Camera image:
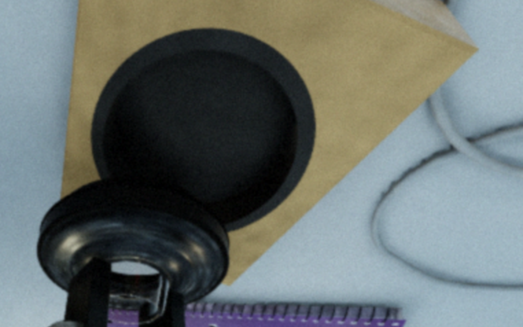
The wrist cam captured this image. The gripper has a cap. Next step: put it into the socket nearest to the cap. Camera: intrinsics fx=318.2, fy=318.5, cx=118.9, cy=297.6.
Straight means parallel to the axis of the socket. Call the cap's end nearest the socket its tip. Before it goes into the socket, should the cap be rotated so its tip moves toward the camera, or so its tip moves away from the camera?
It should be rotated so its tip moves away from the camera.
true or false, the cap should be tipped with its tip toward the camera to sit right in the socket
false
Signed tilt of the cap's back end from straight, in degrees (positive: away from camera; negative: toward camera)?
+3.6°
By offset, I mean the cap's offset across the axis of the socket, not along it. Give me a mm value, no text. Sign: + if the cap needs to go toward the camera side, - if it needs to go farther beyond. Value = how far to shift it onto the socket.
22
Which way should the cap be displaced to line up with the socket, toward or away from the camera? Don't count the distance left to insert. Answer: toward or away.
toward
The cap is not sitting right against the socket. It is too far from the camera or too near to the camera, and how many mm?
Too far from the camera, by 22 mm.
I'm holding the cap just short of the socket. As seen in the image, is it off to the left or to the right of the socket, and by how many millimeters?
To the left, 15 mm
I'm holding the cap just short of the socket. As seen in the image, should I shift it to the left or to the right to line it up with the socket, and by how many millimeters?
To the right, 15 mm
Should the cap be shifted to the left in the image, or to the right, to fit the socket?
It should be shifted to the right.
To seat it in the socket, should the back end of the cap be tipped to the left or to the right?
left
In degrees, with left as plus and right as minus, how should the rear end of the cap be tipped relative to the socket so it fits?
+9.7°
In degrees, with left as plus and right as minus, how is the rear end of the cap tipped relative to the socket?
-9.7°
